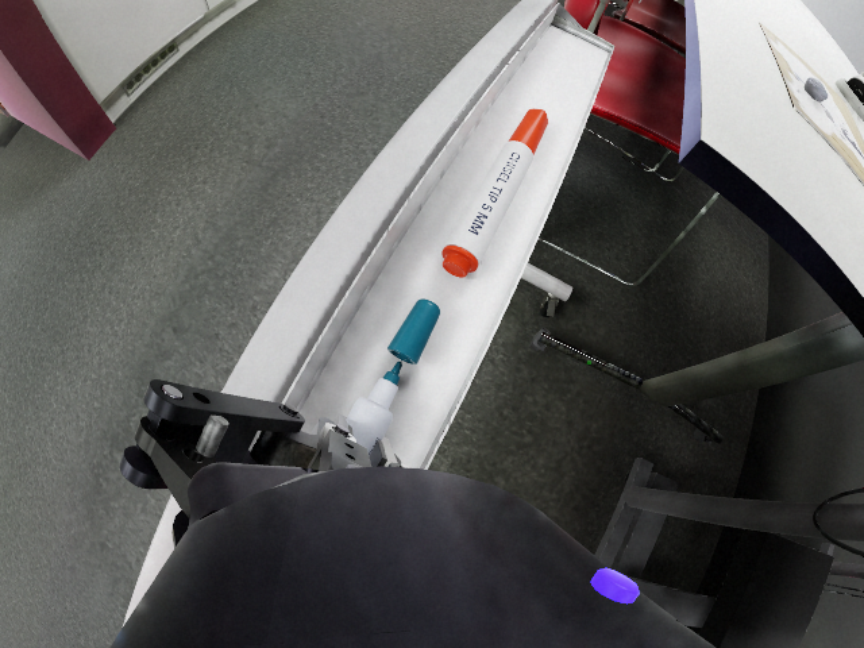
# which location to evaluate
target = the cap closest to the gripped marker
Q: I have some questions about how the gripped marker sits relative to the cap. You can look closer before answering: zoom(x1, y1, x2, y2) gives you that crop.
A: zoom(330, 290, 470, 430)
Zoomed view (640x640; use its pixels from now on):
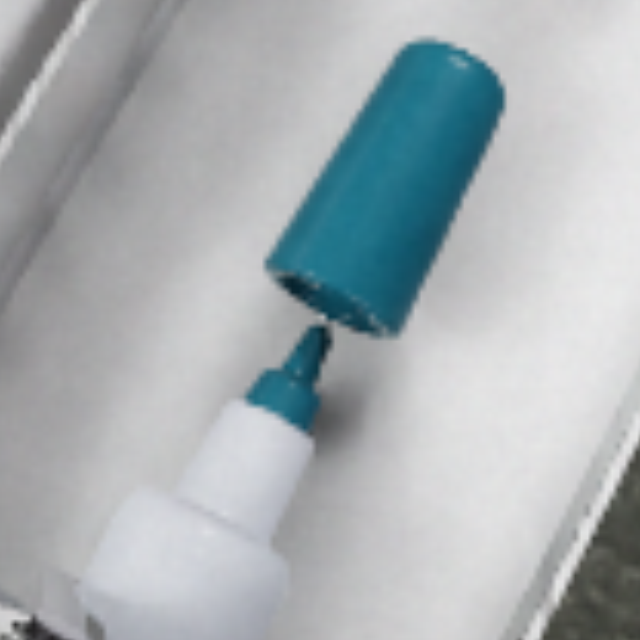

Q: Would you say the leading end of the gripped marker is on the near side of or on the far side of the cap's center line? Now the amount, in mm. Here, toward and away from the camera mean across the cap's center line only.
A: Hard to tell from this view: probably between 9.0 mm to the near side and 7.0 mm to the far side. A closer look or another angle would help.

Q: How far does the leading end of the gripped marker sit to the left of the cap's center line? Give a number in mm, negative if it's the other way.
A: -0.7
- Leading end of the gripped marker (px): (328, 319)
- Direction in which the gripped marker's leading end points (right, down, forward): [0.45, -0.84, 0.32]
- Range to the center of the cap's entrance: 18.1 cm
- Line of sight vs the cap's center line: 80°
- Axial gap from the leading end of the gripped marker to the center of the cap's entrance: 1.2 mm
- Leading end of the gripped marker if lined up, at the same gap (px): (322, 315)
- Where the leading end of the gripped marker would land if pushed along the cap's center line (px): (334, 308)
